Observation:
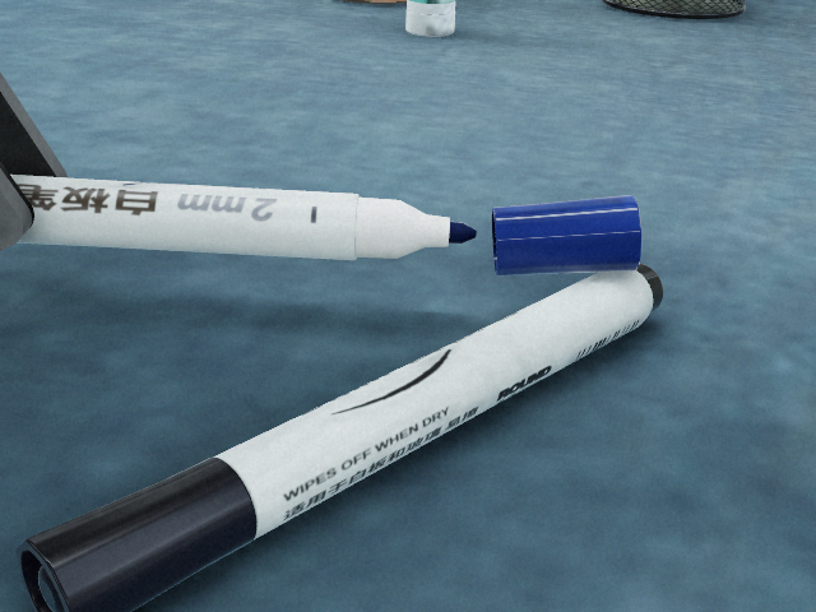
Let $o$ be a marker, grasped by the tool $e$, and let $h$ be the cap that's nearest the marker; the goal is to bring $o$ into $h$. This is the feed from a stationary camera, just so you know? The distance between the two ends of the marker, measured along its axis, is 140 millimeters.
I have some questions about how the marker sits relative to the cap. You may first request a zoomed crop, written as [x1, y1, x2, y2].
[330, 120, 530, 320]
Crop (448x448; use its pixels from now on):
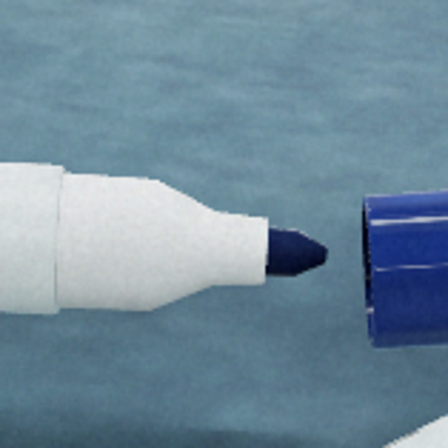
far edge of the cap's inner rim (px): x=364, y=273
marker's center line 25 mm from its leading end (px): x=71, y=241

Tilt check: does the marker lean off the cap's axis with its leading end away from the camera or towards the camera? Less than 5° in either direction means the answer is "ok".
ok

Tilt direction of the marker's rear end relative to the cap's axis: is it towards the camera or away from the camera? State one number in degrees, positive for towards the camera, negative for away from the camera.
2
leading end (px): x=326, y=255

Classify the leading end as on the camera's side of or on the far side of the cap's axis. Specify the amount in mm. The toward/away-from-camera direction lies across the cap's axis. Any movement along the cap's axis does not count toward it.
Hard to tell from this view: somewhere between 5.0 mm to the camera's side and 17.0 mm to the far side. I'd look again from closer, or from another side.
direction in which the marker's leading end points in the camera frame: [1.00, 0.05, 0.00]

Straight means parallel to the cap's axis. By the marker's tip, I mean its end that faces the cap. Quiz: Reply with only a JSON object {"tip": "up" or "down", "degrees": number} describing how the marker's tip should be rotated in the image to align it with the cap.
{"tip": "up", "degrees": 7}

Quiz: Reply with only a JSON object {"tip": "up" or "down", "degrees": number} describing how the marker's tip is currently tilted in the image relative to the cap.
{"tip": "down", "degrees": 7}
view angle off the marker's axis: 86°
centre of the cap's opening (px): x=367, y=273
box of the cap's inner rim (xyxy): [362, 206, 373, 339]
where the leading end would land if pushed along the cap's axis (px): x=366, y=252

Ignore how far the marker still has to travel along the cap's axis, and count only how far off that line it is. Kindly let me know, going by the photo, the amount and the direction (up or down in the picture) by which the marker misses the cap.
Up, 2.0 mm

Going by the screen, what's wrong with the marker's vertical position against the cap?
It's high
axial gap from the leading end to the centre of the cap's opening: 3.9 mm
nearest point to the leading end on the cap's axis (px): x=327, y=275
